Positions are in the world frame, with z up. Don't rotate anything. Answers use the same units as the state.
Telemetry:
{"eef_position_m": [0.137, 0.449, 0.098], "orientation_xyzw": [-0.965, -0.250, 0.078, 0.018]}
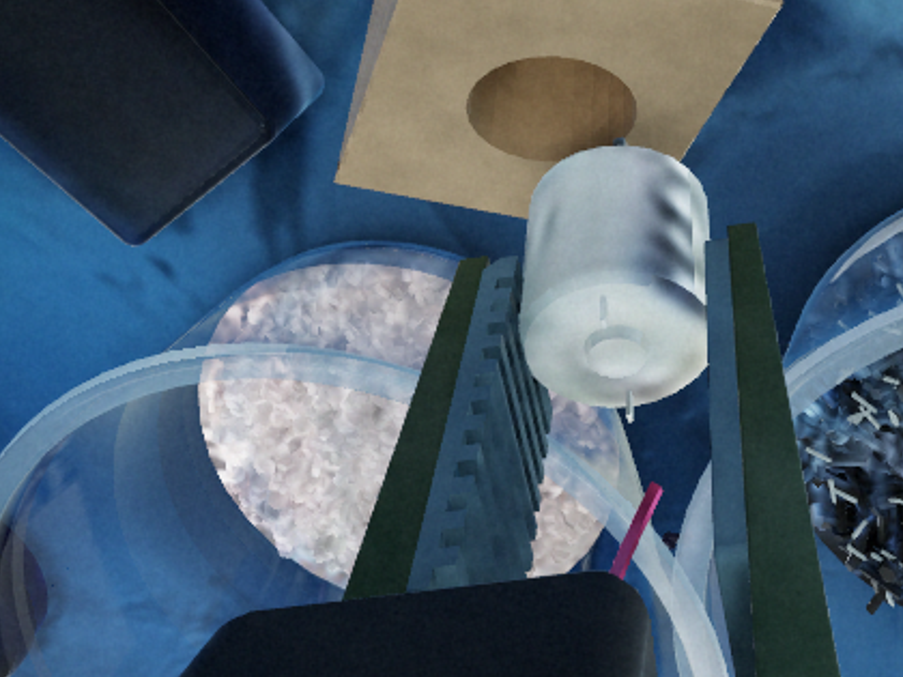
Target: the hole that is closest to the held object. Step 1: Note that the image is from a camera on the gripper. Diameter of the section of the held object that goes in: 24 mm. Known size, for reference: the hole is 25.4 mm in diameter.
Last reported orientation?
[-0.965, -0.250, 0.078, 0.018]
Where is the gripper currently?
[0.137, 0.449, 0.098]
